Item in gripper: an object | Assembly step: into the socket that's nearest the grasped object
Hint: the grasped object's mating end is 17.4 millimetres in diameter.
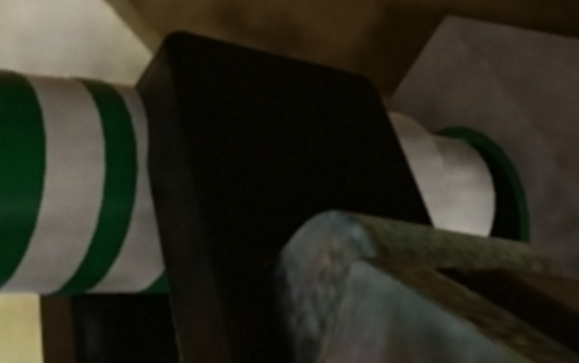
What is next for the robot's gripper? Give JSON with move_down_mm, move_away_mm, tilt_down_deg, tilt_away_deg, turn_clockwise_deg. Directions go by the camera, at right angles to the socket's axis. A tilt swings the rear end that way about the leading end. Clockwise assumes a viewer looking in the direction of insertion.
{"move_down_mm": 2.7, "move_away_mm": 1.6, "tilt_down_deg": 0, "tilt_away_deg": 0, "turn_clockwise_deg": 0}

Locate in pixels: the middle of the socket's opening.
(454, 228)

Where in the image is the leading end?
(449, 201)

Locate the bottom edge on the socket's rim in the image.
(453, 322)

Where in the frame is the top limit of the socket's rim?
(455, 138)

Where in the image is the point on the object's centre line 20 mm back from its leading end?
(304, 194)

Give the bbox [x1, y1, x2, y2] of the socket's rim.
[394, 138, 520, 322]

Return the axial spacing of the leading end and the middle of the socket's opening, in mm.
2

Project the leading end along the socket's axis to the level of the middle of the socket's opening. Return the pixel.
(465, 202)
